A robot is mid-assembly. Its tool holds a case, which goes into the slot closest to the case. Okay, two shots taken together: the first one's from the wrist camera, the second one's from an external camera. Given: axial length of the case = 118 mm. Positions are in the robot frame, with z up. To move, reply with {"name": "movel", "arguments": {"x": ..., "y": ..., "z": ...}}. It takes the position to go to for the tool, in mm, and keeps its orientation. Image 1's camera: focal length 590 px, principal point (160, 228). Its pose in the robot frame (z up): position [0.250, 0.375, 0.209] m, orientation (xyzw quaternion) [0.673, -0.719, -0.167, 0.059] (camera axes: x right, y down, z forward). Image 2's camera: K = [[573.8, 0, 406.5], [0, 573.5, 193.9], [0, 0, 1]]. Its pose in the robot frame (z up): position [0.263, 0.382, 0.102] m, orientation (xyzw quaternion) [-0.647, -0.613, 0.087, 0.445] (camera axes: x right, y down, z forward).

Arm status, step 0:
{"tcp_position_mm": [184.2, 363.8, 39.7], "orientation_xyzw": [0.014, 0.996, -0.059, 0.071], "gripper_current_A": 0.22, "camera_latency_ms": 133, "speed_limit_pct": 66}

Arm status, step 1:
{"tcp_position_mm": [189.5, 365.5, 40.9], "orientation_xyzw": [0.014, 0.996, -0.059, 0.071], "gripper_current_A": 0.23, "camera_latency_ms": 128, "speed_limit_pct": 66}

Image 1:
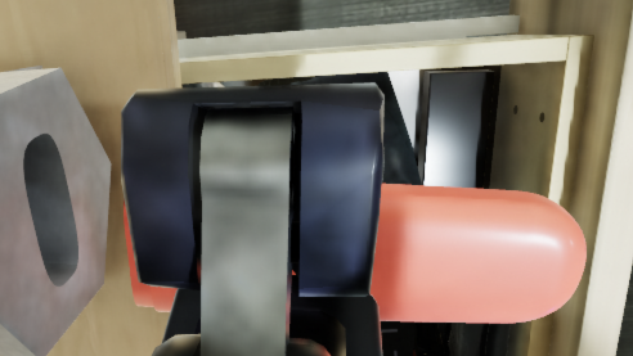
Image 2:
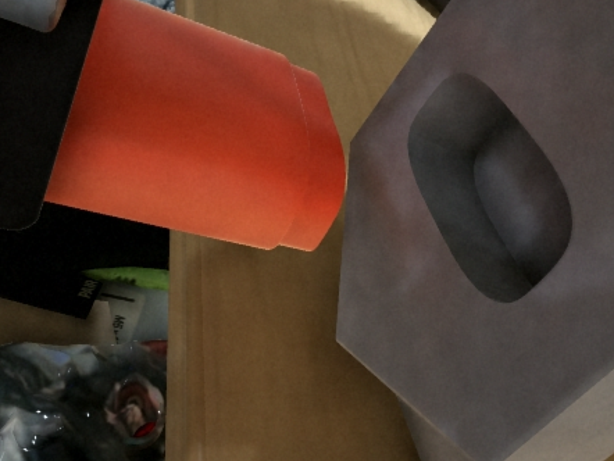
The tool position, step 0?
[184.2, 363.8, 39.7]
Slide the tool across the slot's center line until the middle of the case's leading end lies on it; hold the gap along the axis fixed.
{"name": "movel", "arguments": {"x": 205.5, "y": 369.4, "z": 59.2}}
